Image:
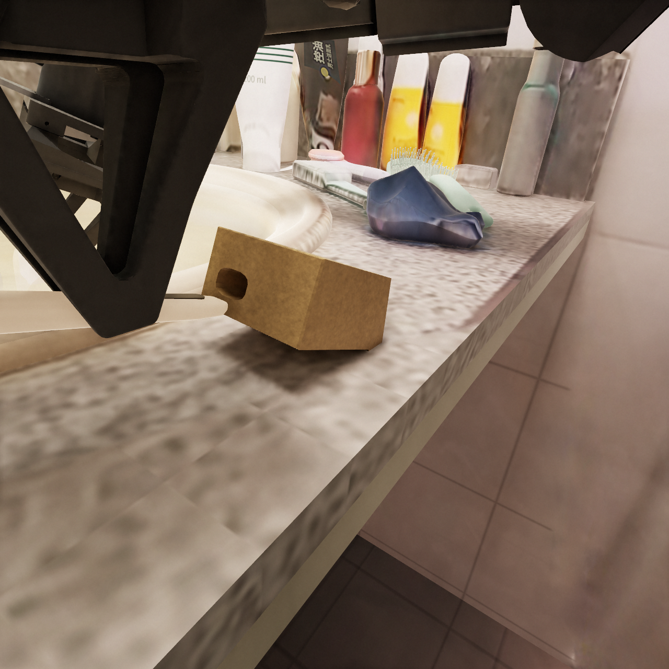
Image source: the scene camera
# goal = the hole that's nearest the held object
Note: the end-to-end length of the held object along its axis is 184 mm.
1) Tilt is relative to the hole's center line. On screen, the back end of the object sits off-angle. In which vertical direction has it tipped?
Down
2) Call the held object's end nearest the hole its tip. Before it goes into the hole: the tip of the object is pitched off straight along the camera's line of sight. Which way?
Toward the lens
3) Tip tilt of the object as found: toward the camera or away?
As found, the tip is tilted 6° toward the camera.
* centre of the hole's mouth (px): (231,283)
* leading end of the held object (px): (223,305)
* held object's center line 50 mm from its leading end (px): (44,311)
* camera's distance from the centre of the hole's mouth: 14.7 cm
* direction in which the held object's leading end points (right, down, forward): [0.64, -0.08, 0.76]
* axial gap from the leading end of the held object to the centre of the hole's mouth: 2.5 mm
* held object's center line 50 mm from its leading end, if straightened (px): (54,288)
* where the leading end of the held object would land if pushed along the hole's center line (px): (229,306)
